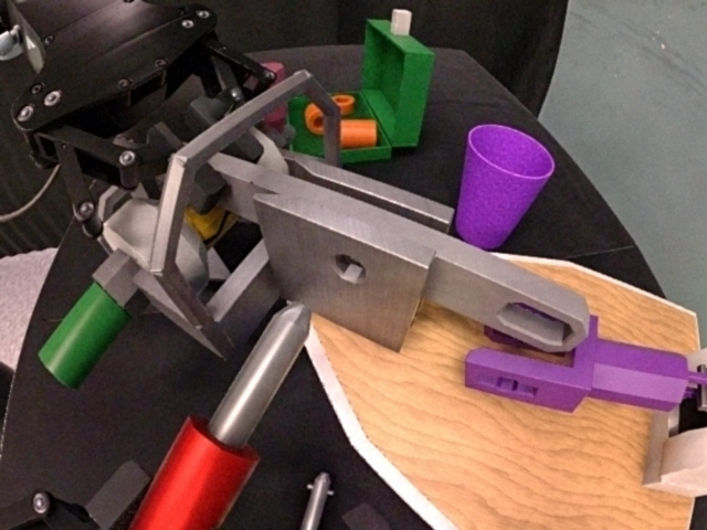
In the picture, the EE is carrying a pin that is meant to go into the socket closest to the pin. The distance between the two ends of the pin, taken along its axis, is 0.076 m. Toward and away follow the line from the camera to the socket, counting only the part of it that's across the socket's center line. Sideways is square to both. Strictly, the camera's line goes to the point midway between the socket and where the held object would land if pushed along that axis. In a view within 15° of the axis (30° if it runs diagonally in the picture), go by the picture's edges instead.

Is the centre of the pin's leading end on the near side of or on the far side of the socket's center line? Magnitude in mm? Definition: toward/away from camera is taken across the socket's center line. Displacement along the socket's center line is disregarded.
8 mm to the near side

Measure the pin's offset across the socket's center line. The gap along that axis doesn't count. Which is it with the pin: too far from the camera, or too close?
Too close to the camera, 8 mm.

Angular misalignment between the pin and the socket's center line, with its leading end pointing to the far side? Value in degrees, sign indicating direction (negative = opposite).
-10

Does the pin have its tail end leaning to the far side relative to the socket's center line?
Yes

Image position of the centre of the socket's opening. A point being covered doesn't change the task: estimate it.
[349, 268]

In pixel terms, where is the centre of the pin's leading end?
[303, 306]

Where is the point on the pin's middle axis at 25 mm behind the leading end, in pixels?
[243, 405]

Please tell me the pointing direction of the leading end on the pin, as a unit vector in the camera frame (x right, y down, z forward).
[0.47, -0.80, 0.37]

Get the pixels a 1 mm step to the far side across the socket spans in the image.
1.9

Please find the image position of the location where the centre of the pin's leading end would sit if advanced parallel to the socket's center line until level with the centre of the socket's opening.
[346, 245]

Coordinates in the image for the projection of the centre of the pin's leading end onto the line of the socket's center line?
[310, 326]

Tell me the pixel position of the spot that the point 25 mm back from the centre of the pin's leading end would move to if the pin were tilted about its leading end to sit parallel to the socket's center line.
[236, 402]
